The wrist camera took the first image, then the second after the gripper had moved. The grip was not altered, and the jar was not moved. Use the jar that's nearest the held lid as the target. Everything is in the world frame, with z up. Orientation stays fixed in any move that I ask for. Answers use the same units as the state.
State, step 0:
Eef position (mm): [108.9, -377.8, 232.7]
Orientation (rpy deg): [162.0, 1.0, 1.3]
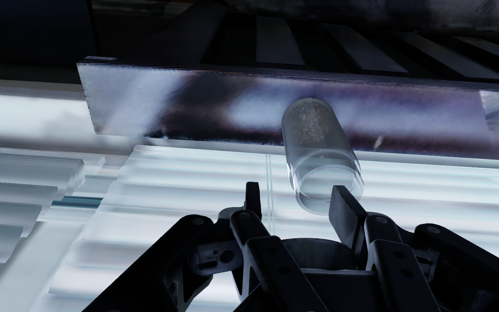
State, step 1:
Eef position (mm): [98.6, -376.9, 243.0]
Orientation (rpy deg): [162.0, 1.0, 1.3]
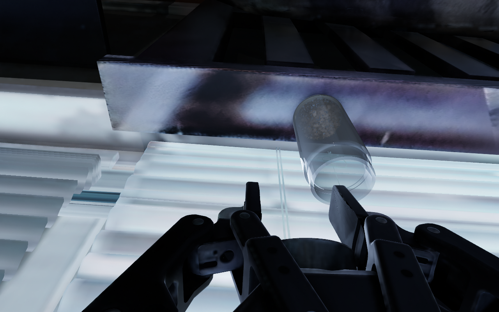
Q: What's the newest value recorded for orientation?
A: [162.0, 1.0, 1.3]

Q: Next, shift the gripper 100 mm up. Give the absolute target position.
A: [98.6, -376.9, 343.0]

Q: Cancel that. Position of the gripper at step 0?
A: [108.9, -377.8, 232.7]

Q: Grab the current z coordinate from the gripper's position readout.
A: 243.0 mm
